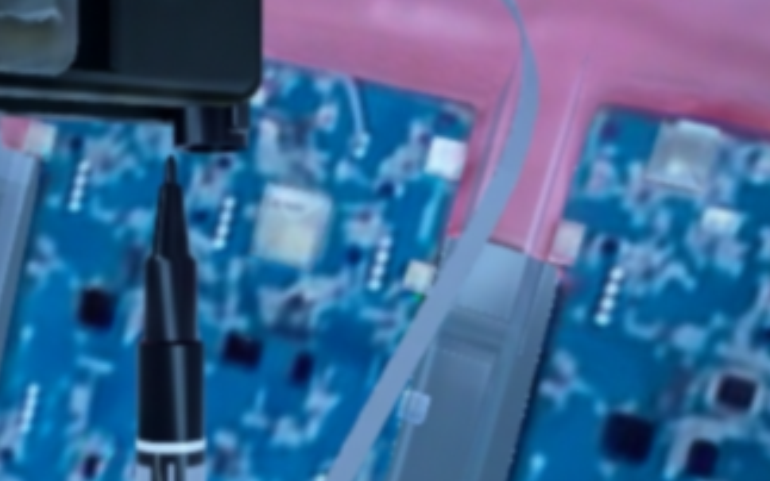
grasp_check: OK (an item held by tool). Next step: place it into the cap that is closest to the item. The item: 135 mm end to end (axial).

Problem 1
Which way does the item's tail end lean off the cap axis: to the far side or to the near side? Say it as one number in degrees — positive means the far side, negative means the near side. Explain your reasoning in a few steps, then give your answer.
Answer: If it were straight, the item would be seen about 82° from end-on
It's seen about 84° from end-on
Its tail end leans 84 - 82 = 2° to the far side, so its leading end points to the near side
Answer: 2
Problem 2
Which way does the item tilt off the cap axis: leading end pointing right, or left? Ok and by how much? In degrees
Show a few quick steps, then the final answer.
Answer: Leading end at [170, 154]
30 mm back along its center line: [170, 367]
If it were straight, that would be at [168, 368]
The difference has a component of 1.5 px right
At about 7.1 px/mm, that's 1.5 / 7.1 = 0.2 mm
Its tail end leans asin(0.2 / 30) = 0° that way
Answer: 0°
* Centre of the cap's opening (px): [210, 148]
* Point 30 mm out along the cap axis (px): [208, 354]
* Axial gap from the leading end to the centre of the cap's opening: 1.7 mm
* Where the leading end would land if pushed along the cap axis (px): [171, 142]
